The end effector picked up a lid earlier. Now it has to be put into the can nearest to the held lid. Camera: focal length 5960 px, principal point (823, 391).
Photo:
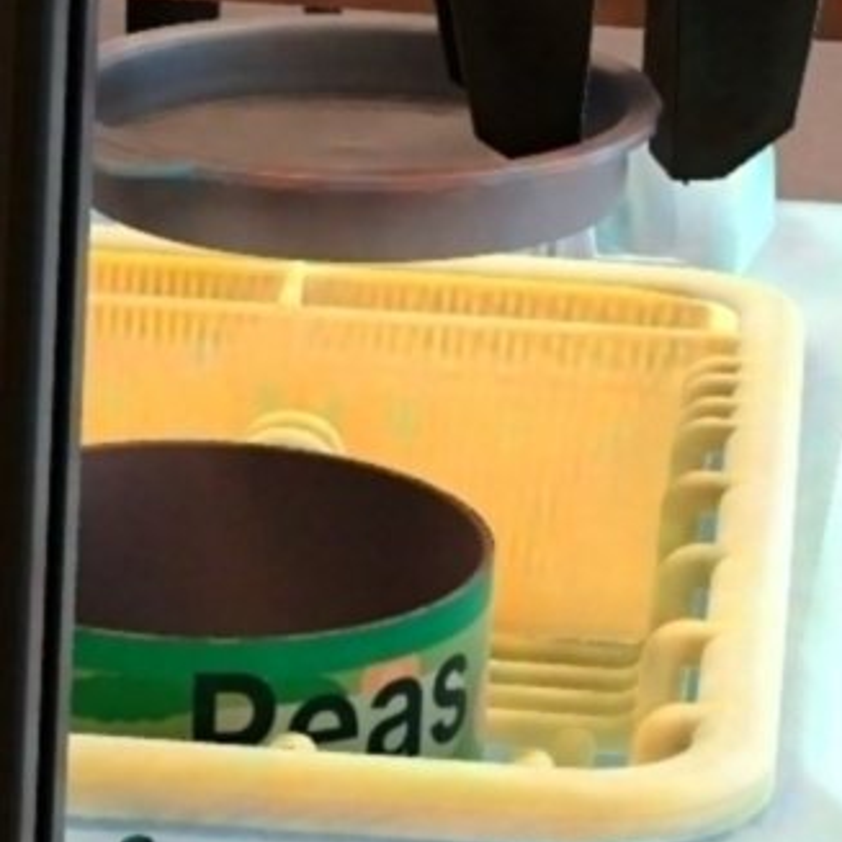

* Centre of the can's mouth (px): (202, 537)
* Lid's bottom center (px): (351, 184)
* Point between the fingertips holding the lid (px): (612, 166)
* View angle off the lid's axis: 74°
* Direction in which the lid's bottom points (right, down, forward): [-0.04, 0.95, 0.31]
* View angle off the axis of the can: 70°
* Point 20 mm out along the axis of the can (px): (207, 363)
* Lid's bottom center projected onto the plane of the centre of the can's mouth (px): (337, 548)

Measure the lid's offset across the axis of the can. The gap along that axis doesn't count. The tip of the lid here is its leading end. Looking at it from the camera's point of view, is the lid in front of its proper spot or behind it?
front

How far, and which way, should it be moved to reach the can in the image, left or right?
15 mm left

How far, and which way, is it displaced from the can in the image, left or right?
15 mm right

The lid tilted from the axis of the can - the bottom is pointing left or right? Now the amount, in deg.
1° right

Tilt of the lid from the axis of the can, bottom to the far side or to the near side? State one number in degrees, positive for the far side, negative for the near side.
0
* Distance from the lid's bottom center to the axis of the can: 15 mm
